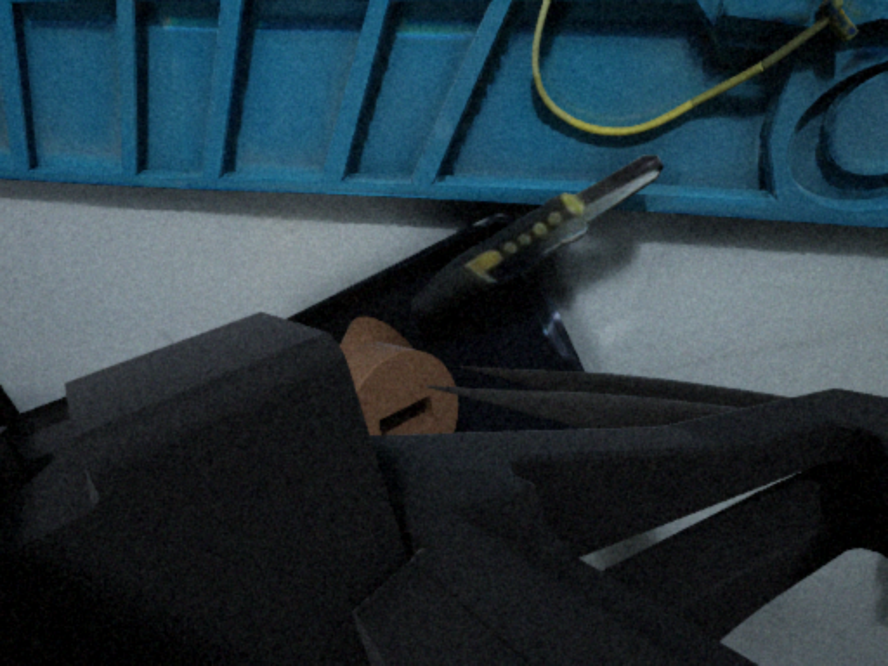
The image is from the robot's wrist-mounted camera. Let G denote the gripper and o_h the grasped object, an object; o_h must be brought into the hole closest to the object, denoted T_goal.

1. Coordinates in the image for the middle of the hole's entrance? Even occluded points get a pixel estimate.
[407, 418]
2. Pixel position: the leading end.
[443, 376]
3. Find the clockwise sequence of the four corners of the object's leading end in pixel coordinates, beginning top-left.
[426, 385], [460, 365], [460, 367], [426, 387]
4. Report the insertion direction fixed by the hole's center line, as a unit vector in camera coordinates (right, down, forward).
[-0.64, -0.11, 0.76]
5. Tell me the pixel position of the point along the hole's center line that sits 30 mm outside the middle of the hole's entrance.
[479, 448]
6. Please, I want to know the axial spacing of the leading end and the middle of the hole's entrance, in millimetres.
16 mm
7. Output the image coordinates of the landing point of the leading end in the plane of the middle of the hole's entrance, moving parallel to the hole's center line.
[407, 366]
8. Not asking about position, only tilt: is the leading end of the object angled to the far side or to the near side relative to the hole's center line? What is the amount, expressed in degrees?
Near side, 6 degrees
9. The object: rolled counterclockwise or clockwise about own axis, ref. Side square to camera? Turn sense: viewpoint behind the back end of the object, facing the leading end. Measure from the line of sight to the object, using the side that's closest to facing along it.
Counterclockwise
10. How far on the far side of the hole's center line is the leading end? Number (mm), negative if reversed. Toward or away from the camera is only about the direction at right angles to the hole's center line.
-6
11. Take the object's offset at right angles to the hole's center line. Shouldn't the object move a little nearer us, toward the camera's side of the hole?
No
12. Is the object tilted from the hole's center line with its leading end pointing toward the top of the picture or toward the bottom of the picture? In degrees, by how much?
Down, 5 degrees
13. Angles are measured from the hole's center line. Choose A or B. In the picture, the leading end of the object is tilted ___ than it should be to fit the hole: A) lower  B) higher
A
